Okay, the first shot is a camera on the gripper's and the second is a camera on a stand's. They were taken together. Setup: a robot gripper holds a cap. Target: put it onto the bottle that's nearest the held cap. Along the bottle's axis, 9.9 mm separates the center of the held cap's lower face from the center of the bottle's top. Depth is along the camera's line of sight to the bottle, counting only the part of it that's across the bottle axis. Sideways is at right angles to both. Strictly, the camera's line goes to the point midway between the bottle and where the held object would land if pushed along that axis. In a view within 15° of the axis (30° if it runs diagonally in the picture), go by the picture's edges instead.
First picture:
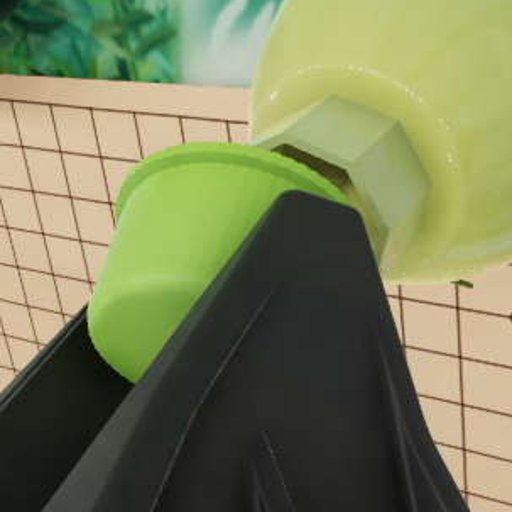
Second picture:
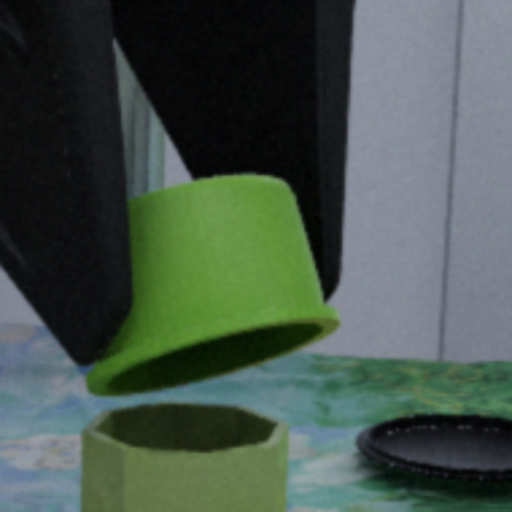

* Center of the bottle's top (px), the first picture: (299, 224)
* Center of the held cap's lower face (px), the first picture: (241, 230)
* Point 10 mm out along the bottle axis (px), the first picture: (263, 257)
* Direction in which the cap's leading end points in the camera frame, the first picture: [0.21, -0.76, 0.61]
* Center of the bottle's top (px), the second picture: (186, 426)
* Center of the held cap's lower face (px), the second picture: (215, 358)
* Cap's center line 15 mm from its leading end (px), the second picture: (185, 246)
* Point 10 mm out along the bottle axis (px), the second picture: (189, 351)
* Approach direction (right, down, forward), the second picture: [-0.05, 0.98, 0.20]
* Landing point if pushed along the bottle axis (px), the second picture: (213, 433)
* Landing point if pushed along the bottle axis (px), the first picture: (277, 198)
